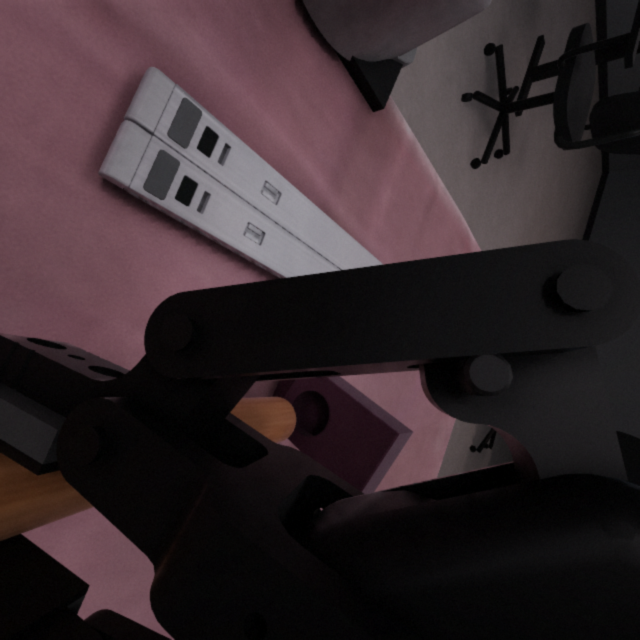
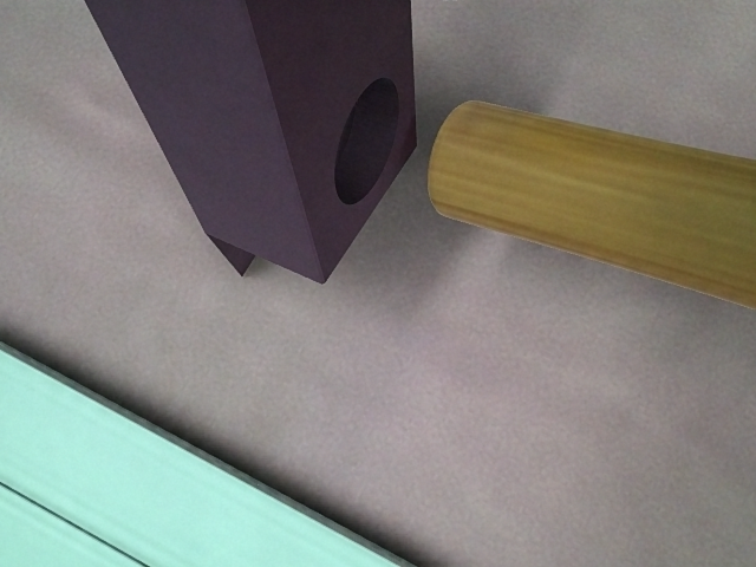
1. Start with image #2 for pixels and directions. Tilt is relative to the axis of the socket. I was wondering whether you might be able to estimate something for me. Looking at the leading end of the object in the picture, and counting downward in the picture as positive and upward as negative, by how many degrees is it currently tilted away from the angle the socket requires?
+4°
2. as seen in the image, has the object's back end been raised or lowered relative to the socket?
it's been raised.
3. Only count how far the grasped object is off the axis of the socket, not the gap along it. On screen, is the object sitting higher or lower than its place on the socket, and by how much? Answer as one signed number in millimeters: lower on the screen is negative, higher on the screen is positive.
+3 mm
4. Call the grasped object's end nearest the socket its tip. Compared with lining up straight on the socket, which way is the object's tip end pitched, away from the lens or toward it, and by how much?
Away from the lens, 12°
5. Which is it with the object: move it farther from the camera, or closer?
Move it closer to the camera, 15 mm.
